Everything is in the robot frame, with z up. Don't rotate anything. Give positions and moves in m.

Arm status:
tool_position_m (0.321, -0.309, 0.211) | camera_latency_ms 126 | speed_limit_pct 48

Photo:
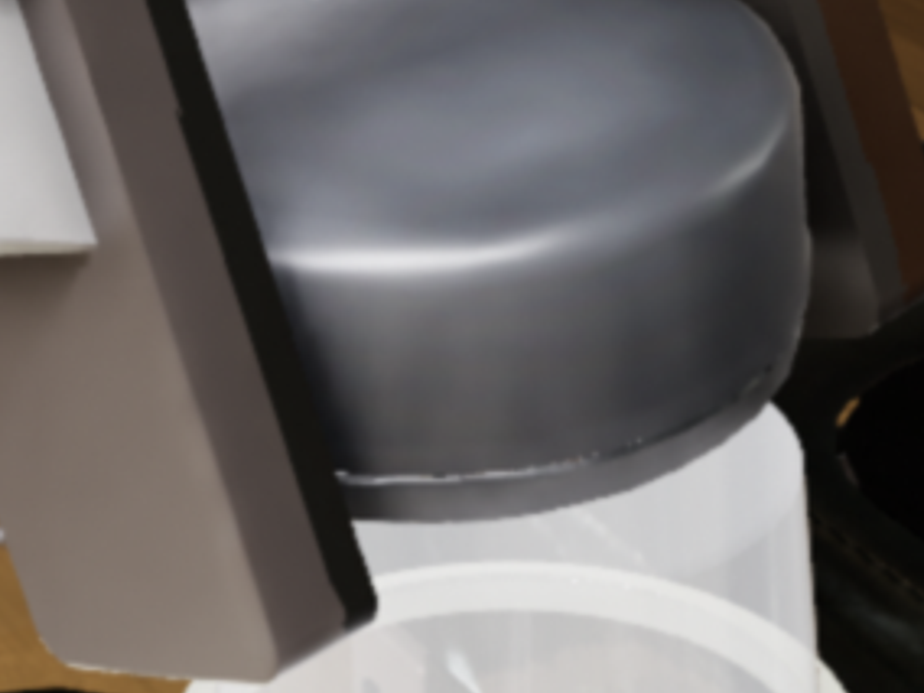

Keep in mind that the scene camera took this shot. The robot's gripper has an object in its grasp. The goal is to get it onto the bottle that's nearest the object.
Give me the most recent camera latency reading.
126 ms
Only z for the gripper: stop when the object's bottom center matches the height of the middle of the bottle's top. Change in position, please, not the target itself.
(0.000, 0.000, -0.004)
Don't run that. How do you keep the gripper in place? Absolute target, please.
(0.321, -0.309, 0.211)
